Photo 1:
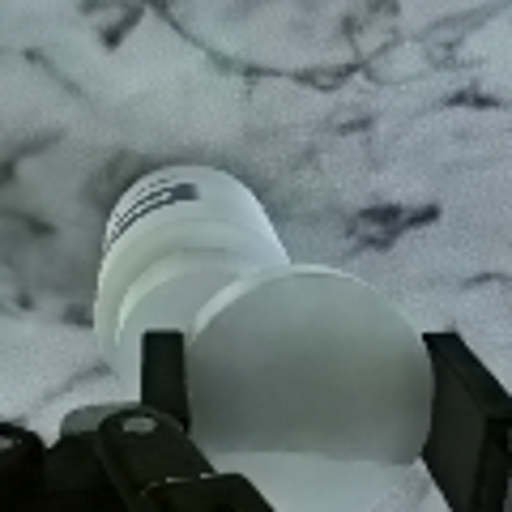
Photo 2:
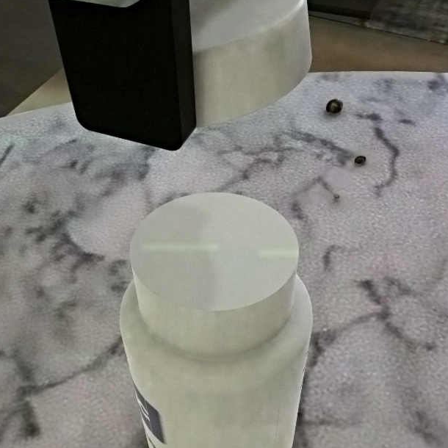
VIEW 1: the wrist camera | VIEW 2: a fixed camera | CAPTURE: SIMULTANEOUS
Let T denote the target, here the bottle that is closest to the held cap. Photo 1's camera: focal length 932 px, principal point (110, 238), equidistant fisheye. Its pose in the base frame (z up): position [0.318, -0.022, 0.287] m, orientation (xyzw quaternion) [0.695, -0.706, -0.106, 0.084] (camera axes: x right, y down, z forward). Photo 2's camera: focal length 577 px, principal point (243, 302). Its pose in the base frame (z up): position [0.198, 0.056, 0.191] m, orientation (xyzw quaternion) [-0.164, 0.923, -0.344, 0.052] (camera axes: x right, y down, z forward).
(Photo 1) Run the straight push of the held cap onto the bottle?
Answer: Not yet. Tilt the held cap's back end 3.0 degrees to the left and 9.8 degrees further from the camera, pivoting on its leading end. Shift the held cap 15.8 mm to the left and 3.9 mm further from the camera. Then guide it straight on.
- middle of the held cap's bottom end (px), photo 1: (296, 388)
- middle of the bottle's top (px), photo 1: (207, 357)
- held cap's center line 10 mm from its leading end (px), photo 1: (305, 402)
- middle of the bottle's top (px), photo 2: (215, 245)
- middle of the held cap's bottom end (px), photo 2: (201, 74)
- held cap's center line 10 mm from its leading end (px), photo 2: (191, 26)
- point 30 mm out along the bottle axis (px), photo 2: (212, 136)
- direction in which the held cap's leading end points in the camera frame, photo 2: [0.15, 0.69, 0.71]
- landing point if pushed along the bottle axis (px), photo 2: (206, 202)
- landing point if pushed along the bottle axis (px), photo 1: (271, 322)
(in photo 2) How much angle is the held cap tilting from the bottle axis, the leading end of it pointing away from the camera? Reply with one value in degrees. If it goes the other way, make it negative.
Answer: -4.3
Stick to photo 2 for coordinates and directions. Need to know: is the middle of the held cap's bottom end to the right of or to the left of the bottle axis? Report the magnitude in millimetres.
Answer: 1.7 mm left
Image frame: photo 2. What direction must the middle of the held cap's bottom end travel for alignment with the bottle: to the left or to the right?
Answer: right
